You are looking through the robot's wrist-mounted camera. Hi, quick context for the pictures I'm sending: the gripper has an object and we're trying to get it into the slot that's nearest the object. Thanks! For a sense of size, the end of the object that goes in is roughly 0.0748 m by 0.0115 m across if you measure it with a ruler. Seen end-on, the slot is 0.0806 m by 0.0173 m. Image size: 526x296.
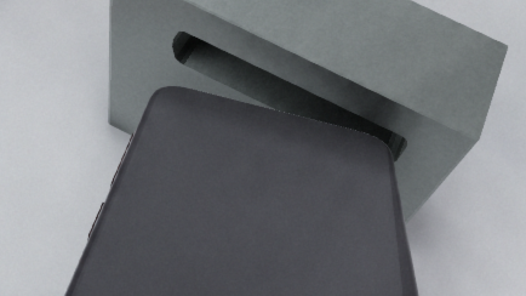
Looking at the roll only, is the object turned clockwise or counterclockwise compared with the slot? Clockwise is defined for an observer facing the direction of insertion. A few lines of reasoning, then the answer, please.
Across its leading end, its midline runs from (168, 96) to (371, 147)
Matched to the slot, that would run from (169, 91) to (369, 151)
So it's rolled about 3° counterclockwise
Answer: counterclockwise
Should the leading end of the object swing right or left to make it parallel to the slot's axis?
right
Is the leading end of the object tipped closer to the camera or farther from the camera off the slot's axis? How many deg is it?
farther, 31°
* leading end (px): (271, 122)
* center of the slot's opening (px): (285, 97)
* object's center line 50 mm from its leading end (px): (262, 220)
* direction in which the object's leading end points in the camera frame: [0.02, -0.43, 0.90]
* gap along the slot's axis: 10.8 mm
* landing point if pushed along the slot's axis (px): (284, 96)
